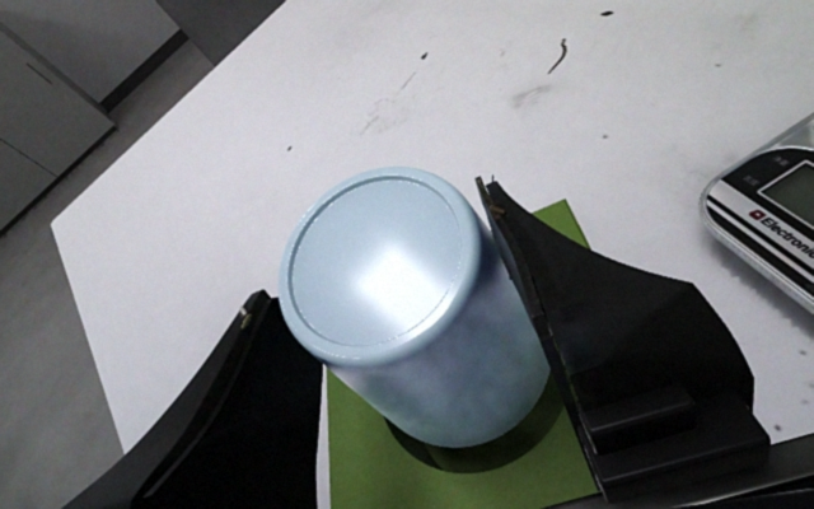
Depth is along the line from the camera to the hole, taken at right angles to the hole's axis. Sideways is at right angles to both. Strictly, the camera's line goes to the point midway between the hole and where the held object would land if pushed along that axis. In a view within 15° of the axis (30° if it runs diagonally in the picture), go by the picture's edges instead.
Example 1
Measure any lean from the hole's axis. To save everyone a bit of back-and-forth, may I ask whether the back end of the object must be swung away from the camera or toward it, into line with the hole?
Away
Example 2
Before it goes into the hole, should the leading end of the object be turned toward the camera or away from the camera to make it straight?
toward
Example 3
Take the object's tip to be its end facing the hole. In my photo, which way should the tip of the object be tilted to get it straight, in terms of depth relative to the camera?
Toward the camera
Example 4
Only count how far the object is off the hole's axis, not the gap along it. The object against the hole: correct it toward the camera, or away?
toward the camera
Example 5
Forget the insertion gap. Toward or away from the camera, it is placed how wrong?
Too far away from the camera
